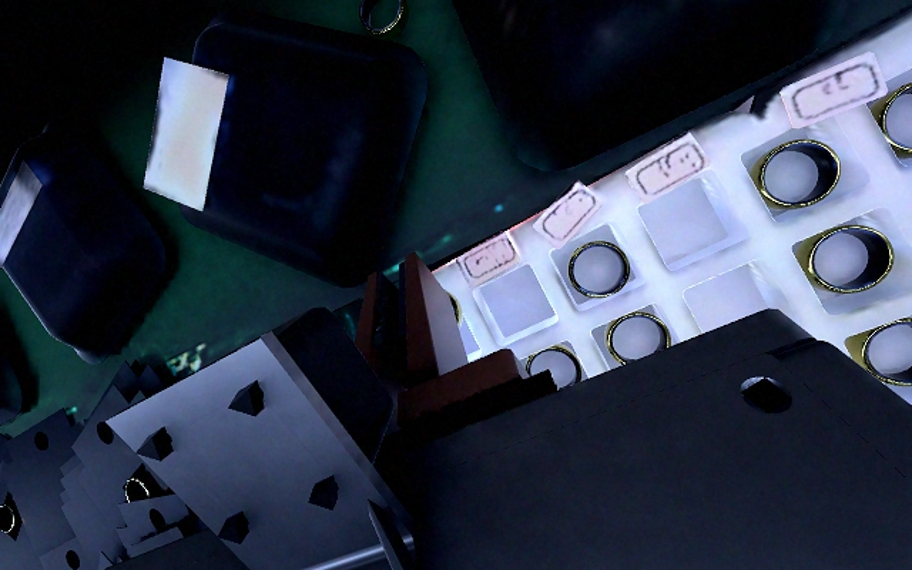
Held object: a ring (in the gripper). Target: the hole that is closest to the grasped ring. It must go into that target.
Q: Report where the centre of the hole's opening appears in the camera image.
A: (442, 339)
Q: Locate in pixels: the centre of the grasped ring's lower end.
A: (437, 315)
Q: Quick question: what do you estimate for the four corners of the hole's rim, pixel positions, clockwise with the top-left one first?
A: (404, 324), (454, 298), (483, 354), (431, 377)
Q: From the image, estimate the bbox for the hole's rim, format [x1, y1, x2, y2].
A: [404, 298, 483, 377]
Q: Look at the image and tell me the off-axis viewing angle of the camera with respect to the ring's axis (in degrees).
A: 18.6 deg
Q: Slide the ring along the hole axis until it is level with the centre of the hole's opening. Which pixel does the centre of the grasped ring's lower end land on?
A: (440, 313)
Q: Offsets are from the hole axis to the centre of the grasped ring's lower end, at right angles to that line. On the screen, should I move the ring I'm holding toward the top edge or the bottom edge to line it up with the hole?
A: bottom
